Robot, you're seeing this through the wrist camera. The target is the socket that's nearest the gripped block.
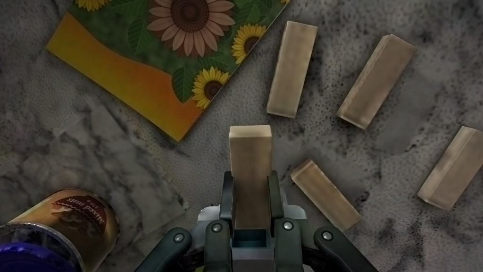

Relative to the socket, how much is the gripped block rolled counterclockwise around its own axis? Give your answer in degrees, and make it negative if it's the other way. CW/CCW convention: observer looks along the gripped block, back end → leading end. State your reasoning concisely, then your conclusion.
Across its leading end, its midline runs from [235, 222] to [269, 221]
Matched to the socket, that would run from [235, 222] to [269, 221]
So it's rolled about 0°
Final answer: 0
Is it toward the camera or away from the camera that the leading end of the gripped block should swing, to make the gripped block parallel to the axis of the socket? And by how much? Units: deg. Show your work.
Leading end at [252, 221]
50 mm back along its center line: [251, 165]
If it were straight, that would be at [251, 166]
The difference has a component of 0.8 px away from the camera
At about 0.92 px/mm, that's 0.8 / 0.92 = 0.9 mm
Its back end leans asin(0.9 / 50) = 1° that way, so its leading end points toward the camera
Final answer: Away, 1 deg
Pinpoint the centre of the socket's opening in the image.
[249, 238]
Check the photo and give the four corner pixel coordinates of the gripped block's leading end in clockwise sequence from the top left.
[236, 214], [269, 214], [270, 229], [235, 229]
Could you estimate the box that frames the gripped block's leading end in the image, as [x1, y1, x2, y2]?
[235, 214, 270, 229]
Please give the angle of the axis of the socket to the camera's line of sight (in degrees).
39 deg
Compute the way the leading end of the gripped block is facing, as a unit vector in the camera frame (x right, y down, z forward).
[0.04, 0.88, 0.47]
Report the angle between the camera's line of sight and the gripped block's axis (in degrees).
43 deg
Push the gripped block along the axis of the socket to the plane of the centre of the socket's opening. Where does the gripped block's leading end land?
[253, 238]
